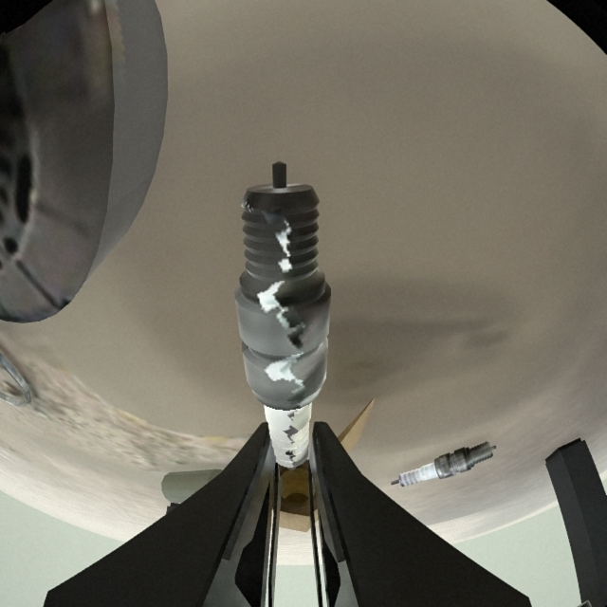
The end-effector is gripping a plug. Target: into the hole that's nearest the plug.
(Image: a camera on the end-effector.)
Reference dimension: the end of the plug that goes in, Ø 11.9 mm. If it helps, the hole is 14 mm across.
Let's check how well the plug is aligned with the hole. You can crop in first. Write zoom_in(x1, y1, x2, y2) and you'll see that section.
zoom_in(220, 380, 370, 530)
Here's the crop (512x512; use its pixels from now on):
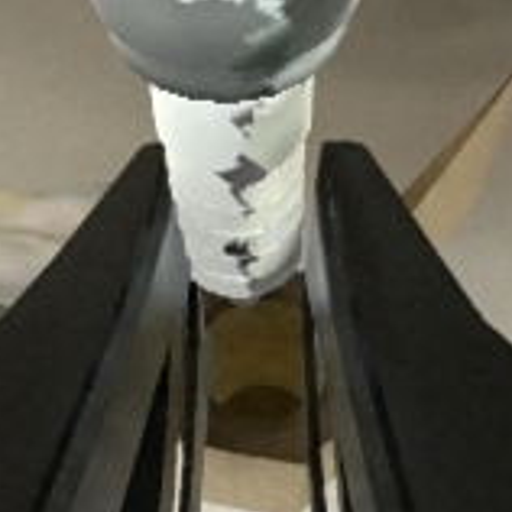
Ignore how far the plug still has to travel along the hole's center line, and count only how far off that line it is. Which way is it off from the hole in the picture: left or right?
Left
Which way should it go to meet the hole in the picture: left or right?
Right
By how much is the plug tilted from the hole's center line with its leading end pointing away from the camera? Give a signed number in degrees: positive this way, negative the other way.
-9
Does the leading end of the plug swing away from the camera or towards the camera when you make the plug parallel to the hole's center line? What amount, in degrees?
Away, 9 degrees
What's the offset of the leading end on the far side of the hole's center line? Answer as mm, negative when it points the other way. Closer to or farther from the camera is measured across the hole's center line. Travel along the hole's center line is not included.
2.6
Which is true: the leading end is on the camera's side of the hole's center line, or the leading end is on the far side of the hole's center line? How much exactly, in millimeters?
Far side, 2.6 mm
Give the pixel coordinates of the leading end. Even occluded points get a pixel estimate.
(243, 293)
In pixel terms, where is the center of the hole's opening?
(263, 358)
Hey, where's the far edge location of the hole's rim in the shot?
(261, 299)
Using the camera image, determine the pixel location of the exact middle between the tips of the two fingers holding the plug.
(245, 199)
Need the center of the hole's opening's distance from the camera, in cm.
11.8 cm
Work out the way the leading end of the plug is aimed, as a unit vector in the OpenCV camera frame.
[0.00, 0.86, 0.51]
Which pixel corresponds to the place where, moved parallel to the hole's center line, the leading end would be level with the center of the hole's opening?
(246, 337)
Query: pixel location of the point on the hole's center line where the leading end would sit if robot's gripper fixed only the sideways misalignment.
(263, 317)
